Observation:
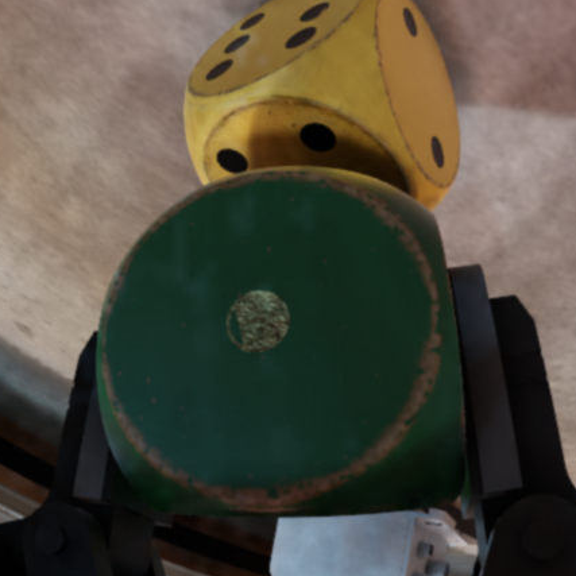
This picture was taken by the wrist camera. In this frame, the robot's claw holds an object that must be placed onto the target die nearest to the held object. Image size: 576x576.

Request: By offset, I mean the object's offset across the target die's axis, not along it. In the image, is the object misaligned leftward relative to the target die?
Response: No

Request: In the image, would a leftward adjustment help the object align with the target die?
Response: Yes

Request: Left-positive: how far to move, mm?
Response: 2.7 mm

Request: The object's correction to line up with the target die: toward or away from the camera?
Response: Away

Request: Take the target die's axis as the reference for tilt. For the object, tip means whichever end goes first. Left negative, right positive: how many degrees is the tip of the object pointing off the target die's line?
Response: -18°

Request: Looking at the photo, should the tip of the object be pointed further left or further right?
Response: It should be pointed further right.

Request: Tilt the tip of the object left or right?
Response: Right

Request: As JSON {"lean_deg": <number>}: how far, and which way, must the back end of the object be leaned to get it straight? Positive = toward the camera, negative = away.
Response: {"lean_deg": 7}

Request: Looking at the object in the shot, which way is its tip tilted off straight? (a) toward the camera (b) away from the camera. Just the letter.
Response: a
